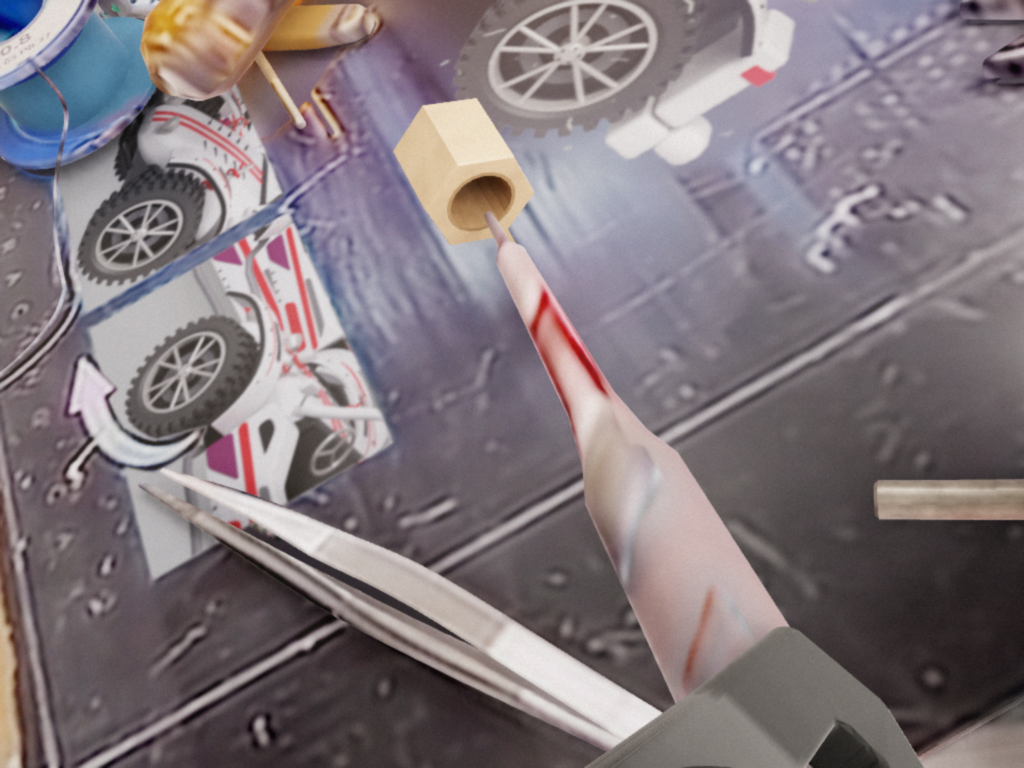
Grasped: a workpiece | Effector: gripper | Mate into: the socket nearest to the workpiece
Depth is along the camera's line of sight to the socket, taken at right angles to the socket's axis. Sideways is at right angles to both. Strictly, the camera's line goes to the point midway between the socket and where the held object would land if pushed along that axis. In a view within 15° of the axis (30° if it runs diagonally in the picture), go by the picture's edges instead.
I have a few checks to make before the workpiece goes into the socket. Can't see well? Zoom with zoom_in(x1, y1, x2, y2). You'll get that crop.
zoom_in(350, 160, 570, 380)
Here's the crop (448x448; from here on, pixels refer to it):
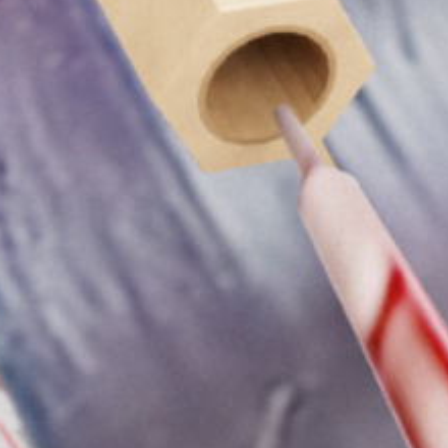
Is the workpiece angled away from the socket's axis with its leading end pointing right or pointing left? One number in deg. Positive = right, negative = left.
1
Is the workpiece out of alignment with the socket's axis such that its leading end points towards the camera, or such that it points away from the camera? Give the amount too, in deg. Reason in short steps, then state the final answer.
If it were straight, the workpiece would be seen about 46° from end-on
It's seen about 41° from end-on
Its tail end leans 46 - 41 = 5° towards the camera, so its leading end points away from the camera
Final answer: Away, 5°
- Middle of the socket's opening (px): [267, 86]
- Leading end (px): [280, 110]
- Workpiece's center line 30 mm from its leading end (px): [416, 359]
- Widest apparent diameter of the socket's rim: 133 px
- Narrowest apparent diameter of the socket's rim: 95 px
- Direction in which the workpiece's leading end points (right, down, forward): [-0.33, -0.67, 0.66]
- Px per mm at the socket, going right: 12.7
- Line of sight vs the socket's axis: 45°
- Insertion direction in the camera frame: [-0.38, -0.71, 0.60]
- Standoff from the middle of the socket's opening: 3.0 mm
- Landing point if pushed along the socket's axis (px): [266, 86]
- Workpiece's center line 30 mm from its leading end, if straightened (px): [437, 375]
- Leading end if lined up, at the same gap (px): [281, 110]
